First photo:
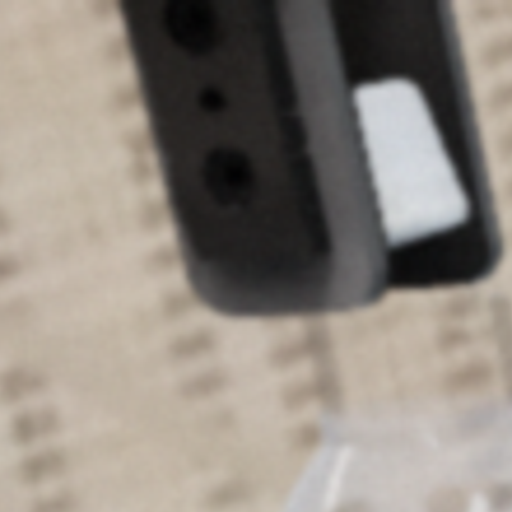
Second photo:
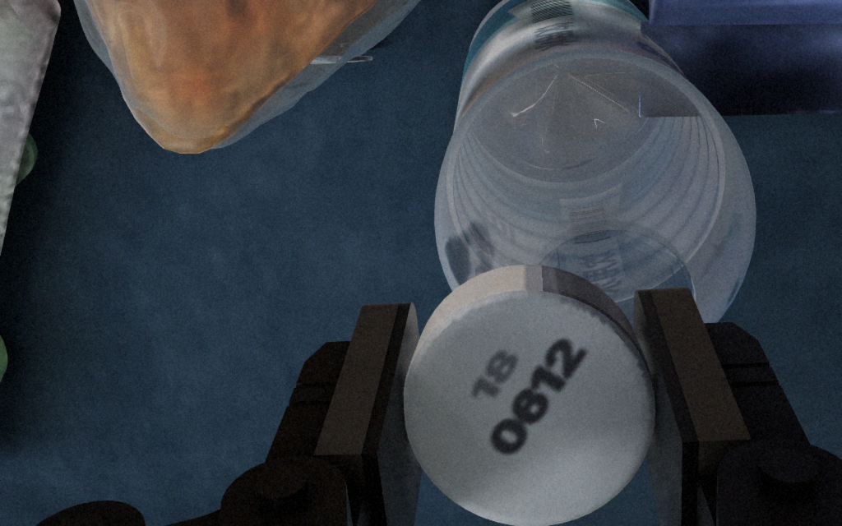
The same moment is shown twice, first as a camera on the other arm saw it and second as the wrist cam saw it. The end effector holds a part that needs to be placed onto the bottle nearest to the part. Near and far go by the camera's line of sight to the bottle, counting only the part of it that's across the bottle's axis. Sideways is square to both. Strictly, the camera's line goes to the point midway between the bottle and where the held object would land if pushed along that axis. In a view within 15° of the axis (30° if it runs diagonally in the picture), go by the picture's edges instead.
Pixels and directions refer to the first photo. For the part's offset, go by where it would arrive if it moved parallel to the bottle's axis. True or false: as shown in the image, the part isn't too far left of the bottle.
False
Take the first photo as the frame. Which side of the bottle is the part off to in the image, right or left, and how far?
Left, 5.4 mm
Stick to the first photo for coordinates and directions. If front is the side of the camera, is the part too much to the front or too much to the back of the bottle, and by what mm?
Too much to the front, 11.4 mm.
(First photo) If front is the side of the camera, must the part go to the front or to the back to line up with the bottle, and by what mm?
To the back, 11.4 mm.
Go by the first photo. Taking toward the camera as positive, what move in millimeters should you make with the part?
-11.4 mm
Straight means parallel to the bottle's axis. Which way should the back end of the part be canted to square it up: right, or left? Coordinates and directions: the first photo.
It should be canted right.
